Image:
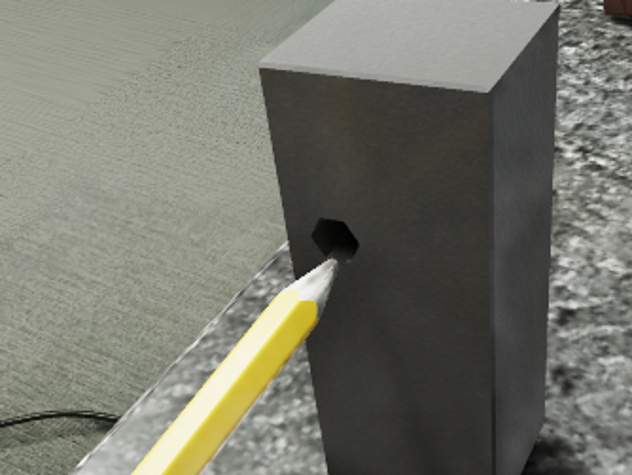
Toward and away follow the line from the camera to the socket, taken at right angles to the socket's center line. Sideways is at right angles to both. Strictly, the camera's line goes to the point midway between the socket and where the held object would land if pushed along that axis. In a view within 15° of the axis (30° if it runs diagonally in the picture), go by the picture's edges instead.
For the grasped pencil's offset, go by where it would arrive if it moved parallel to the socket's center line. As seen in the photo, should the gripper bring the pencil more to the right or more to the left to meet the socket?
It should bring it more to the left.
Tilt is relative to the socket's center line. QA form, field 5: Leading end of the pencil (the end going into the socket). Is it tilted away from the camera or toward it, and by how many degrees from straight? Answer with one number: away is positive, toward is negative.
-10°
